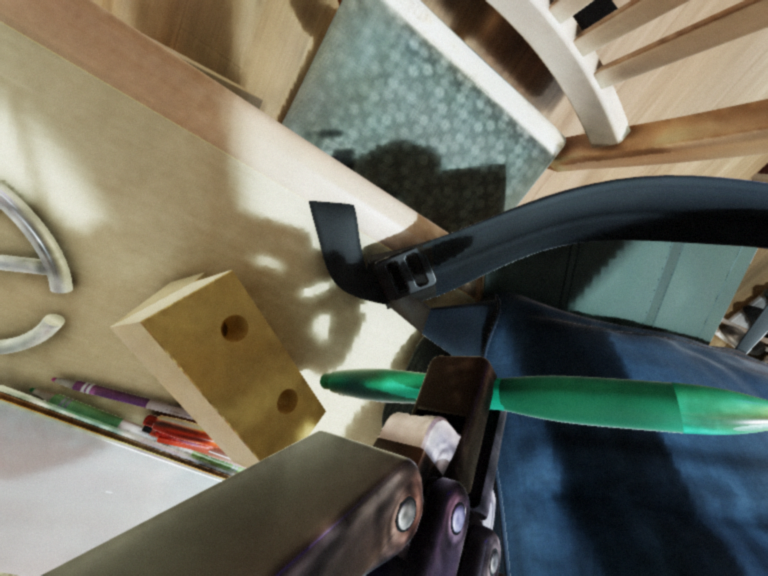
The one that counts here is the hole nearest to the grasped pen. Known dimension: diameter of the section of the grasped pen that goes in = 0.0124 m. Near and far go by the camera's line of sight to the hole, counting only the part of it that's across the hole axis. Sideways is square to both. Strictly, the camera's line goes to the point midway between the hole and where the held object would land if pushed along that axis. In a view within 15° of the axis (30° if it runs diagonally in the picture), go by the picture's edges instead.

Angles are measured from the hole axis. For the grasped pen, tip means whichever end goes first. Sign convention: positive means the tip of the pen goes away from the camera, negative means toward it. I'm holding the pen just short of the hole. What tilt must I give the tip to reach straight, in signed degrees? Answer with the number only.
-3
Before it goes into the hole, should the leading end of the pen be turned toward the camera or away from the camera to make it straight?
toward
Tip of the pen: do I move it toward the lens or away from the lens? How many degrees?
Toward the lens, 3°
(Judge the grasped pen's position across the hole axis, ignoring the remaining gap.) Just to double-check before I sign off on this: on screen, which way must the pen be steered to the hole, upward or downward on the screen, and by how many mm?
Downward, 12.2 mm
